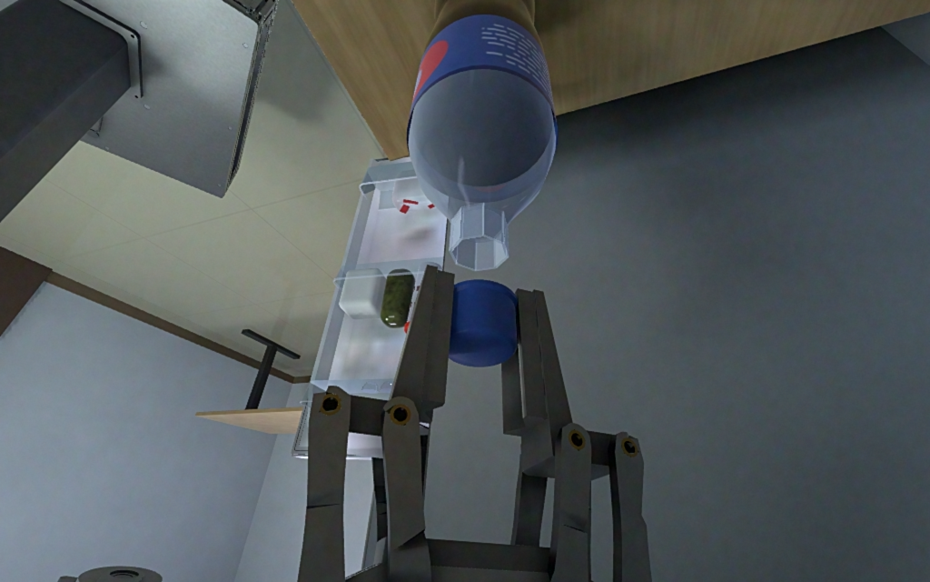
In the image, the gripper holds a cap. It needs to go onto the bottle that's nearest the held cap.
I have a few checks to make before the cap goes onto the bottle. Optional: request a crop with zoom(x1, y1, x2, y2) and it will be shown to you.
zoom(410, 200, 590, 380)
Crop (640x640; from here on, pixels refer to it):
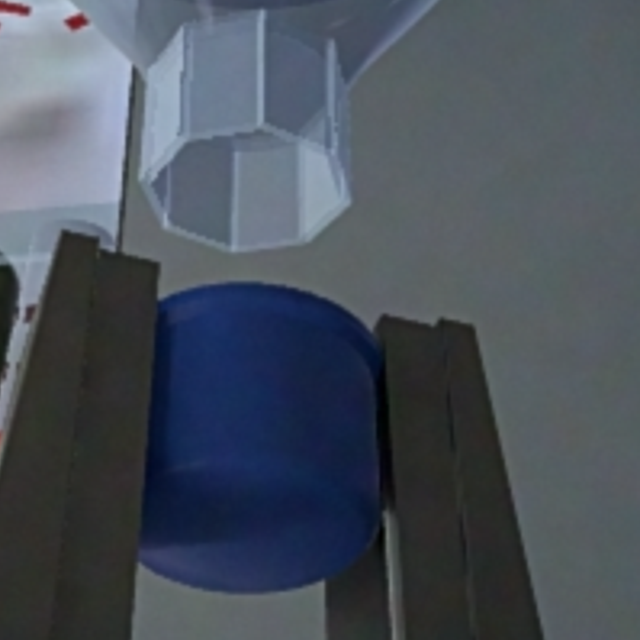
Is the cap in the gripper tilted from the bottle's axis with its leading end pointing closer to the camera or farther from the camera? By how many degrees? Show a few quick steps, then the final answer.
If it were straight, the cap would be seen about 61° from end-on
It's seen about 53° from end-on
Its tail end leans 61 - 53 = 8° closer to the camera, so its leading end points farther from the camera
=> farther, 8°
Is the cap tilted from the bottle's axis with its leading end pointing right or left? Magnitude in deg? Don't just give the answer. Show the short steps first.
Leading end at [245, 372]
20 mm back along its center line: [243, 514]
If it were straight, that would be at [242, 525]
The difference has a component of 0.3 px right
At about 8.77 px/mm, that's 0.3 / 8.77 = 0.0 mm
Its tail end leans asin(0.0 / 20) = 0° that way
=> 0°
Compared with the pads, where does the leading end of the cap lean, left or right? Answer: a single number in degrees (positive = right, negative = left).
0
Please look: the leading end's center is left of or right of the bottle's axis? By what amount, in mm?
right, 0.3 mm
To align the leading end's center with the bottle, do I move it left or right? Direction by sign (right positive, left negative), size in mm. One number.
-0.3
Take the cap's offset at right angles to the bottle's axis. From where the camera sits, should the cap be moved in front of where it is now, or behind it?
in front
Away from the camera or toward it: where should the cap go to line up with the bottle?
Toward it
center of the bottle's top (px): [246, 192]
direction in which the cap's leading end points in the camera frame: [0.04, -0.78, 0.63]
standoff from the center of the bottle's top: 24.6 mm
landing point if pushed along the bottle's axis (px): [248, 211]
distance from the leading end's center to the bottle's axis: 3.9 mm
